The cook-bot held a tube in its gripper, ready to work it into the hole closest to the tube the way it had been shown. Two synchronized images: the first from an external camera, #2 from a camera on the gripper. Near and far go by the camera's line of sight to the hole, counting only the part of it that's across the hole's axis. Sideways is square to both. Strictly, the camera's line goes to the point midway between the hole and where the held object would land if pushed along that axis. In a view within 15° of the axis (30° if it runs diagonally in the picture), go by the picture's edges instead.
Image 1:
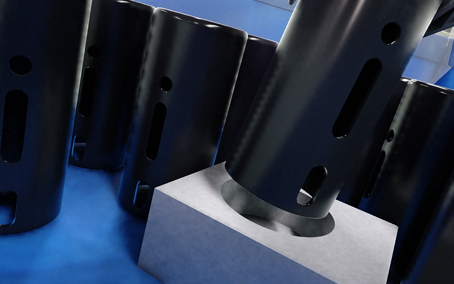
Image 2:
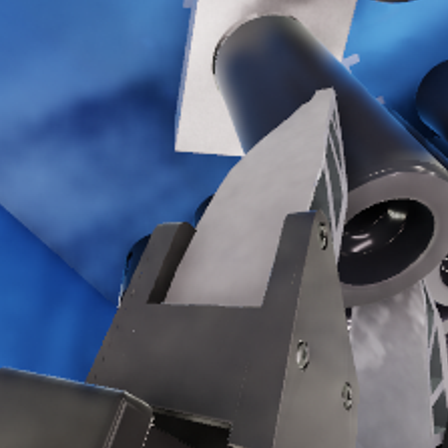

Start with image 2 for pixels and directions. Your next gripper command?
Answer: Tilt the tube's tail end 9° toward the camera, pivoting on its leading end. Shift the tube 3 mm away from the camera. Then guide it straight in.
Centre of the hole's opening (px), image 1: (277, 203)
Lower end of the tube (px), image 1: (275, 187)
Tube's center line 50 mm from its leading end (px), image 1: (323, 88)
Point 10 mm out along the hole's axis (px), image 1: (283, 184)
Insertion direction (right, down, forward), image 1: [-0.25, 0.93, 0.28]
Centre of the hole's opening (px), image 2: (266, 65)
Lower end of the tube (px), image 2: (267, 64)
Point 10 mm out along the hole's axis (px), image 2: (270, 71)
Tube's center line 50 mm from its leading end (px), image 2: (302, 119)
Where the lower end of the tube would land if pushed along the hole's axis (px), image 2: (264, 59)
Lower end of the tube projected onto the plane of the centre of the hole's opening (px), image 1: (270, 202)

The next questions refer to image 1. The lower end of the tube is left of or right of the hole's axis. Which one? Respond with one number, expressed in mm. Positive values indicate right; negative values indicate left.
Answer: -3

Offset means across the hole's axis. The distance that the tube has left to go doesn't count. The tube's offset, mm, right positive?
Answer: -3 mm

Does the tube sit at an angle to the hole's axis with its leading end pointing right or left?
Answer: Left
